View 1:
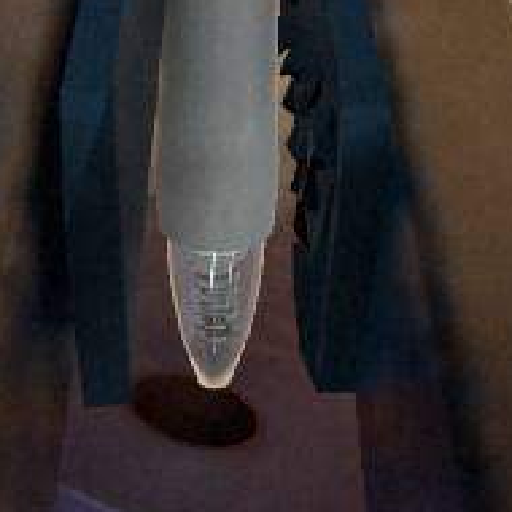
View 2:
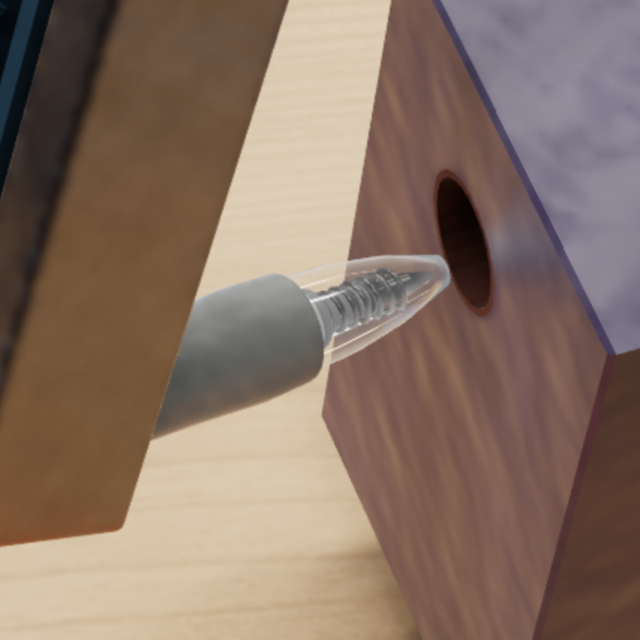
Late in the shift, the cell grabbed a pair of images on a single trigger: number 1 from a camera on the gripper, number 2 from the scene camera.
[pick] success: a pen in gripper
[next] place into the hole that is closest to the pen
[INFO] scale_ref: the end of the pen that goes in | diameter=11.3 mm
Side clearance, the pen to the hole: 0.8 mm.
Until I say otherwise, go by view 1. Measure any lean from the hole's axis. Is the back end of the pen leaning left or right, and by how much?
Left, 13°
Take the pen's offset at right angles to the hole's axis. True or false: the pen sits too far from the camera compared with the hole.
True
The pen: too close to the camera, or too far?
Too far
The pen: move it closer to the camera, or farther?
Closer
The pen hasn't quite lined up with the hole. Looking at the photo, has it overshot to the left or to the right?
It has overshot to the right.
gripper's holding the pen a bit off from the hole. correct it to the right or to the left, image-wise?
to the left
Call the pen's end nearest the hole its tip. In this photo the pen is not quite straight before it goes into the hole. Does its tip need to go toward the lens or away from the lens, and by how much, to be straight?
Toward the lens, 8°
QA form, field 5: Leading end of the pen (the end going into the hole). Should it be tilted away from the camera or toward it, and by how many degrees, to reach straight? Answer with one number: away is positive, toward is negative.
-8°
